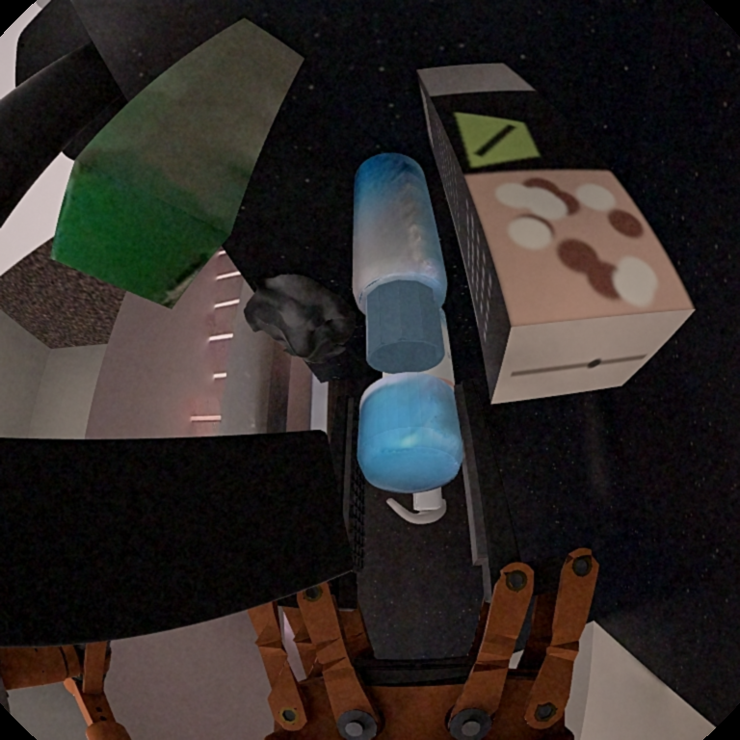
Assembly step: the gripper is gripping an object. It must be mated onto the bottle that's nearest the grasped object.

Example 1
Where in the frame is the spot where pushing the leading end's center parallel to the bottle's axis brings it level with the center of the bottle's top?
[405, 361]
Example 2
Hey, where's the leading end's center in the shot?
[408, 406]
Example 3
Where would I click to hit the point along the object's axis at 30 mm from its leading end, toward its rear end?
[411, 472]
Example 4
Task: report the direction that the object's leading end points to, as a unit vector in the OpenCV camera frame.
[0.03, -0.69, 0.72]
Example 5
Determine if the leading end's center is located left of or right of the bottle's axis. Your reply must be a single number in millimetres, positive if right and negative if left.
0
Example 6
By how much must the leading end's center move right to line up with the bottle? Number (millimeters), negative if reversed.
0
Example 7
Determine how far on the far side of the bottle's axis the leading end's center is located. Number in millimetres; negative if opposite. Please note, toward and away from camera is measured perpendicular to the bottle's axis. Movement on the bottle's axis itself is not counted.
+2
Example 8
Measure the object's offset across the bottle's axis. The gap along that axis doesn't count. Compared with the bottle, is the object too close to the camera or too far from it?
Too far
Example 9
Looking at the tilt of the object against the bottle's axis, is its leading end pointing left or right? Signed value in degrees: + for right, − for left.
0
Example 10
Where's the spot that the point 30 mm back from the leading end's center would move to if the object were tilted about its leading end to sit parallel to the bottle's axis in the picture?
[412, 481]
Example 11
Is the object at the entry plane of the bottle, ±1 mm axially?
no
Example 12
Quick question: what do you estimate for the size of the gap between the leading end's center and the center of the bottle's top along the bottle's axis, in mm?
20 mm
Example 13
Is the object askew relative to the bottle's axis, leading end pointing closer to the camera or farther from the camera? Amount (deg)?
farther, 22 deg
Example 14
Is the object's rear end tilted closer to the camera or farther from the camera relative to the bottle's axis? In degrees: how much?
closer, 22 deg
